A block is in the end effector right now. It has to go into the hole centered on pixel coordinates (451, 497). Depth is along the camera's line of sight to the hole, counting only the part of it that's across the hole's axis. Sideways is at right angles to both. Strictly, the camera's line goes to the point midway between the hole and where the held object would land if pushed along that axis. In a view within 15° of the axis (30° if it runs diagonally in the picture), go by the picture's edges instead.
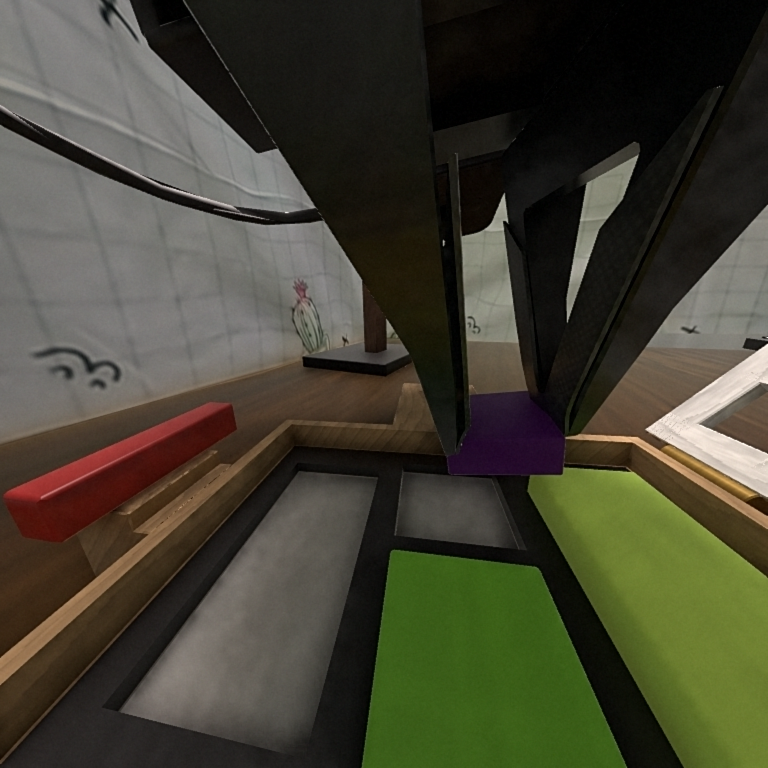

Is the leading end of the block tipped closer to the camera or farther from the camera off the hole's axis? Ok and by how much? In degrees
farther, 7.6°

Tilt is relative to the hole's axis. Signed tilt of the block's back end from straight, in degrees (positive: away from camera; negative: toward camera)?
-7.6°

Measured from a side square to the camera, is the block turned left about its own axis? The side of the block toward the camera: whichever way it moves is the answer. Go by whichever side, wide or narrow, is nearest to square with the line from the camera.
no

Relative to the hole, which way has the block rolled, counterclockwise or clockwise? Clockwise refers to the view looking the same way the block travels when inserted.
clockwise
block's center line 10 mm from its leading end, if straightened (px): [497, 414]

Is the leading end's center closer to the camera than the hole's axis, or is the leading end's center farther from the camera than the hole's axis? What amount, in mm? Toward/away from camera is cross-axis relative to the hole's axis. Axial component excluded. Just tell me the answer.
farther, 13.4 mm

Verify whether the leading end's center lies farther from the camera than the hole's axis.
yes
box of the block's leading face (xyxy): [447, 419, 564, 476]
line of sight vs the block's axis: 54.3°

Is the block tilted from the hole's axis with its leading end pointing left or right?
right

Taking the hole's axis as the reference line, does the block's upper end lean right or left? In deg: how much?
left, 7.4°
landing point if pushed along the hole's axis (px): [490, 477]
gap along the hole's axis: 11.7 mm
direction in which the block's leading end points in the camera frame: [0.18, 0.92, 0.35]
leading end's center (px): [494, 444]
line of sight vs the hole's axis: 50.4°
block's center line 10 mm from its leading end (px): [493, 415]
